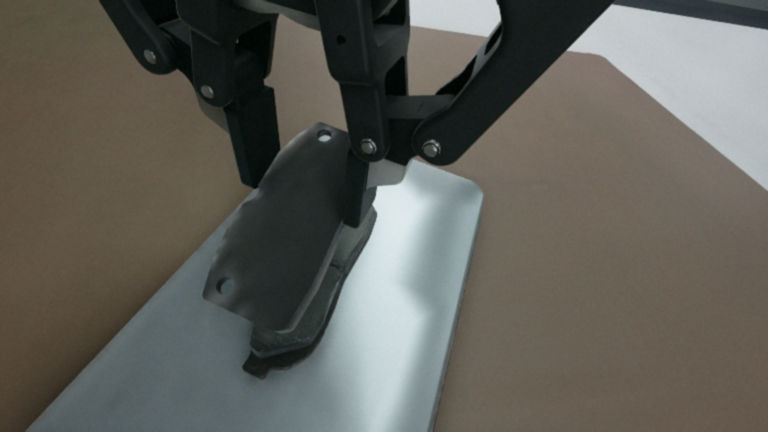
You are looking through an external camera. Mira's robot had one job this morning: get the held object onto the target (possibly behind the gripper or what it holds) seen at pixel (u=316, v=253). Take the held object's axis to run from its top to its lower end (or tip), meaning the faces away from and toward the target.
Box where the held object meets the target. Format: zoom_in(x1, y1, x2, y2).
zoom_in(100, 42, 490, 432)
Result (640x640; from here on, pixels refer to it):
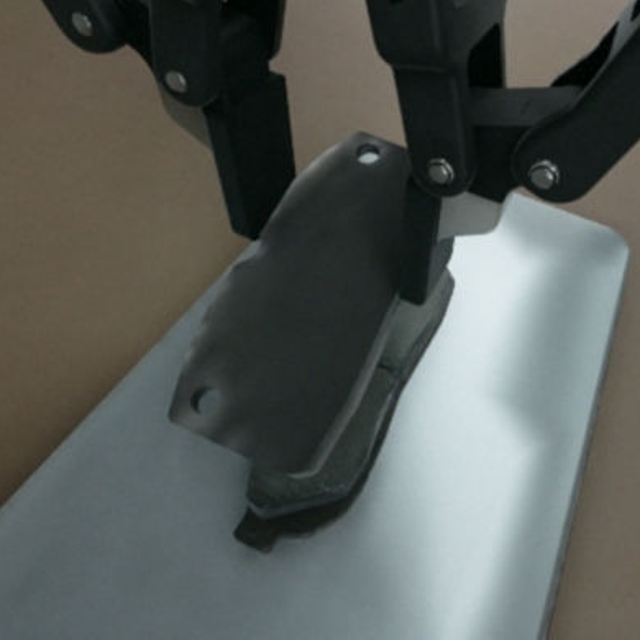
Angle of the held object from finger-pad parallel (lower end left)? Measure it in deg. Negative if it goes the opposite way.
0
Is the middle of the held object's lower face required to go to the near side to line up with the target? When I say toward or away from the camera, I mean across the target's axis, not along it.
No
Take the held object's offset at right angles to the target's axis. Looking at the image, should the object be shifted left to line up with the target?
Yes
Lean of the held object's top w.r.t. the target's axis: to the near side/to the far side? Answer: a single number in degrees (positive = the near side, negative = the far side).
16
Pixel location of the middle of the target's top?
[354, 347]
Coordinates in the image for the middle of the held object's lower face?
[358, 308]
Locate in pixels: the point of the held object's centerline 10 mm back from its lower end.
[352, 293]
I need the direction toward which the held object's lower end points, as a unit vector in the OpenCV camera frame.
[-0.04, 0.40, 0.91]
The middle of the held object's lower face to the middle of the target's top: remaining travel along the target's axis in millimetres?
25.9 mm
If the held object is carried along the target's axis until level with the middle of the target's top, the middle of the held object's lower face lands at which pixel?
[357, 360]
